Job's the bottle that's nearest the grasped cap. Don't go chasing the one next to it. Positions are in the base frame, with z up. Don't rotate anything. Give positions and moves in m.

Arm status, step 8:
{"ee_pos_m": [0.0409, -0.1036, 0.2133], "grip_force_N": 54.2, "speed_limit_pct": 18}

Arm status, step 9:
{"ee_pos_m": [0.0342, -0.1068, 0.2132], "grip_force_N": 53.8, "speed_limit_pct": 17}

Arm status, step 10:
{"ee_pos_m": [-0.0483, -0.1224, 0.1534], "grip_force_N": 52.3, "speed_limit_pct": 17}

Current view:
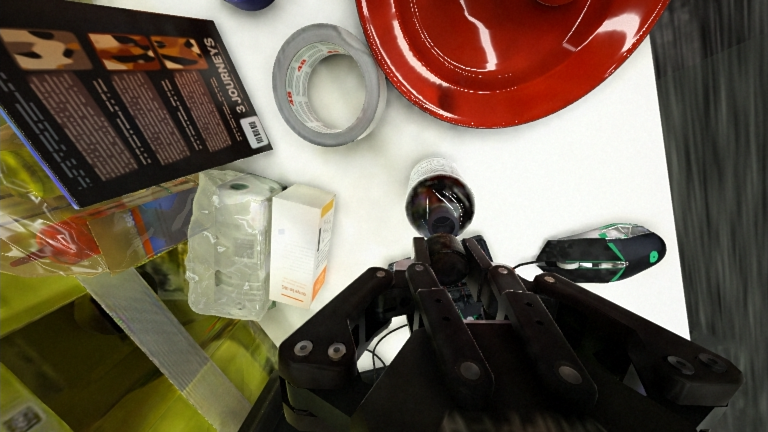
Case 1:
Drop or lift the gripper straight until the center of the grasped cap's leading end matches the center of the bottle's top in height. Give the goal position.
[-0.0483, -0.1224, 0.1328]
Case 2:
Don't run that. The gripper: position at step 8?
[0.0409, -0.1036, 0.2133]
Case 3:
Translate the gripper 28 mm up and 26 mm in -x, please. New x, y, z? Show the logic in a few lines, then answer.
Now at [-0.0483, -0.1224, 0.1534]
Move by [-0.0260, 0.0000, 0.0280]
x: -0.0483 - 0.0260 = -0.0743
y: -0.1224 + 0.0000 = -0.1224
z: 0.1534 + 0.0280 = 0.1814
=> [-0.0743, -0.1224, 0.1814]
